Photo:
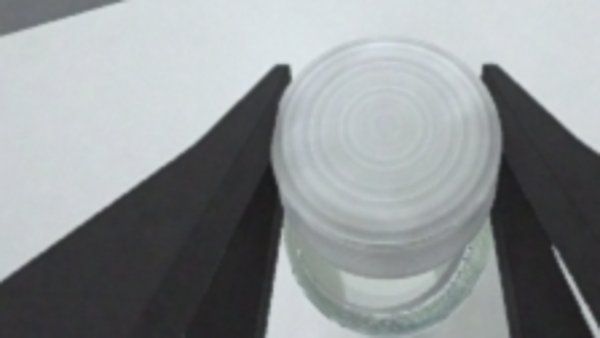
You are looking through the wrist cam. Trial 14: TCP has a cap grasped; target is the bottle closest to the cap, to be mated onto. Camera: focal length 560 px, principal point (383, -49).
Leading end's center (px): (387, 160)
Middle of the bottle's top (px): (377, 207)
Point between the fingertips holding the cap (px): (386, 86)
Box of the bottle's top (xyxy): [293, 119, 463, 308]
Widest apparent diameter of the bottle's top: 189 px
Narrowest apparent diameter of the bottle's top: 170 px
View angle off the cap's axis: 27°
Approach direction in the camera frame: [0.06, 0.44, 0.90]
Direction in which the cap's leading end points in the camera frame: [0.03, 0.73, 0.68]
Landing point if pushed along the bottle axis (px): (390, 167)
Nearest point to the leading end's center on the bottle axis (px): (372, 205)
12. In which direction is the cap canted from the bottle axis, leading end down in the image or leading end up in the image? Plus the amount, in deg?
Down, 21°
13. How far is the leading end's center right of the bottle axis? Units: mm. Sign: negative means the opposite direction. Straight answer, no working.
+2.7
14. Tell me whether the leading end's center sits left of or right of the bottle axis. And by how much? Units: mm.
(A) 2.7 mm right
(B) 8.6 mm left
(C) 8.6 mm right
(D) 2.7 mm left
A
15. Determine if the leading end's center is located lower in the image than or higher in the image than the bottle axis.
Higher
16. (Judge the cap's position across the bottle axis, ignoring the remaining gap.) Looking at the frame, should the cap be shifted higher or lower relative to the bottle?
Lower
